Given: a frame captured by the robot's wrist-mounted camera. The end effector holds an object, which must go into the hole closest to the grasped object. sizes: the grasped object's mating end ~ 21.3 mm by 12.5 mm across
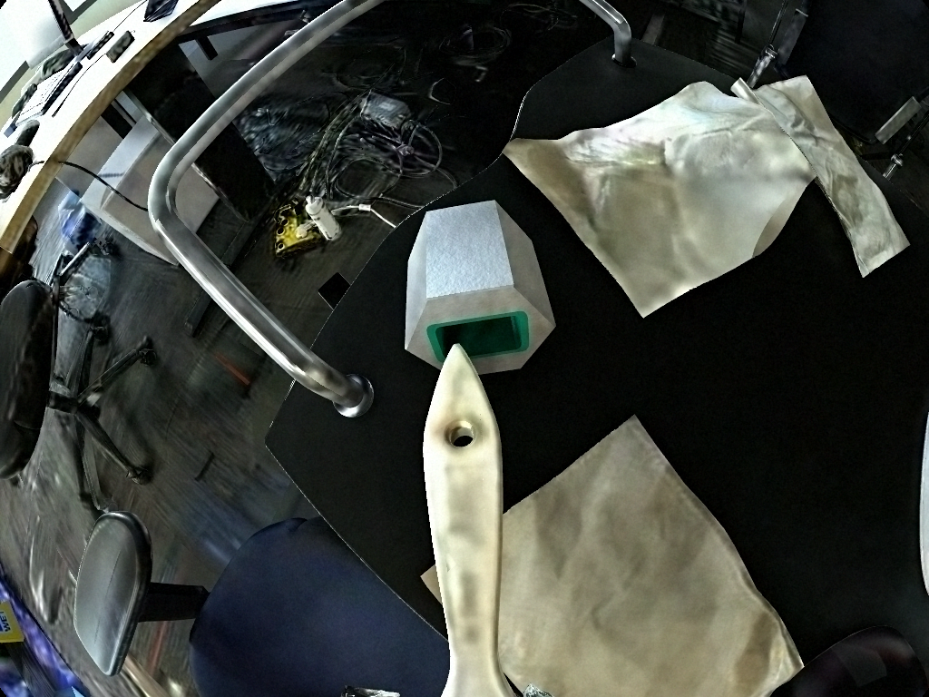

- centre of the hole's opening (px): (479, 338)
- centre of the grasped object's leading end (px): (458, 351)
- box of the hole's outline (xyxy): [433, 314, 522, 360]
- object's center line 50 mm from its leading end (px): (468, 513)
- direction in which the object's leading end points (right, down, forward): [-0.06, -0.85, 0.52]
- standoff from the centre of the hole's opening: 3.2 mm
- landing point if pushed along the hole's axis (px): (457, 343)
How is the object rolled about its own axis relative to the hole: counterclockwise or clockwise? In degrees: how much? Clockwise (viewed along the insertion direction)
clockwise, 3°
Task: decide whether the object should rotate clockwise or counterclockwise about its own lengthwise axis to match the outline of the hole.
counterclockwise
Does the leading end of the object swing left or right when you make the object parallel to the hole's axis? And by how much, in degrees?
left, 1°
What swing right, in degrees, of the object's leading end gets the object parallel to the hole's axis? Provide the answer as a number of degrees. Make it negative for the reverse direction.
-1
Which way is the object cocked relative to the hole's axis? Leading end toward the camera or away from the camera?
toward
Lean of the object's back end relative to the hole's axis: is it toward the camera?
no
